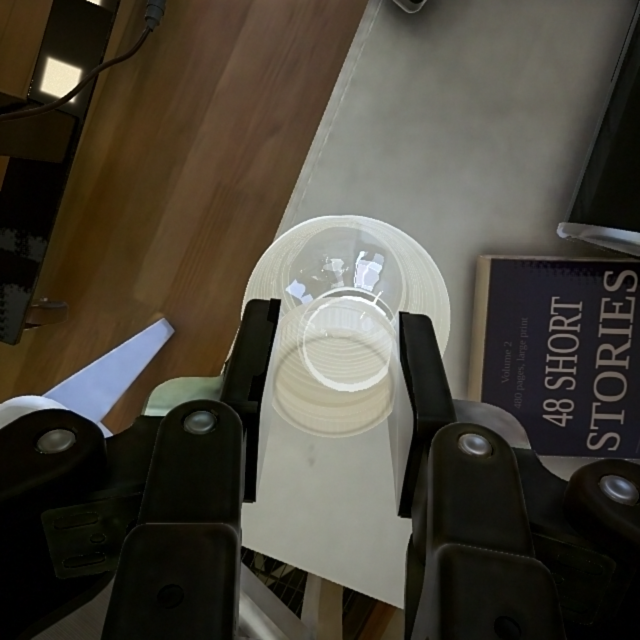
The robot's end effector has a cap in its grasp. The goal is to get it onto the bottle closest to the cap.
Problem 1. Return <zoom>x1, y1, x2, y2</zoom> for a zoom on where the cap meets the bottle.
<zoom>200, 240, 400, 440</zoom>
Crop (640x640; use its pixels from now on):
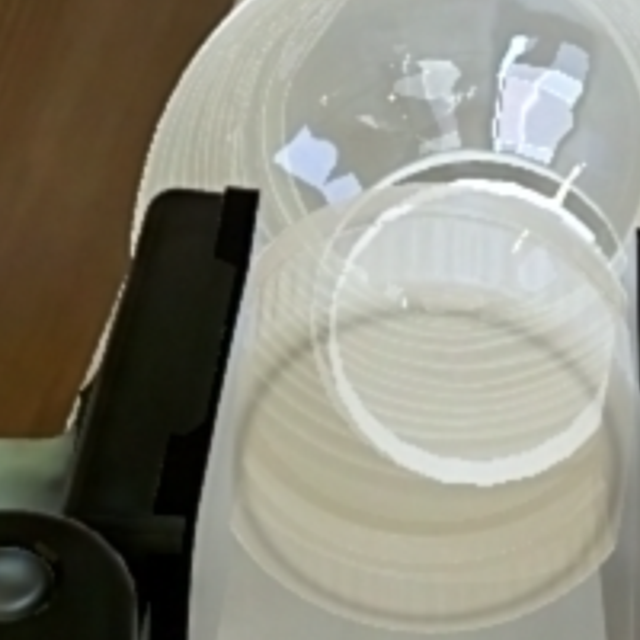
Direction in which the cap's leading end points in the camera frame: [0.03, -0.50, 0.87]
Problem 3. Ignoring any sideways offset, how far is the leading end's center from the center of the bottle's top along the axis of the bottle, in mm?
Hard to tell when looking along the axis: roughly 8 to 23 mm. A side view would settle it.
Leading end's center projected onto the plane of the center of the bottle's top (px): (429, 332)
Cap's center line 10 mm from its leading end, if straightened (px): (430, 402)
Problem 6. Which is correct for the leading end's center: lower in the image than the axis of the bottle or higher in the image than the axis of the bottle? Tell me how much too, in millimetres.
Higher, 0.5 mm
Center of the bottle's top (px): (478, 339)
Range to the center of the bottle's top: 13.9 cm
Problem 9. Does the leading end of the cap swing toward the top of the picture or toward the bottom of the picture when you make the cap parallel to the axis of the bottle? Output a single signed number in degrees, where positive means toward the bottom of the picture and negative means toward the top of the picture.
22
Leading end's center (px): (429, 368)
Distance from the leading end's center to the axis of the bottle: 3.6 mm
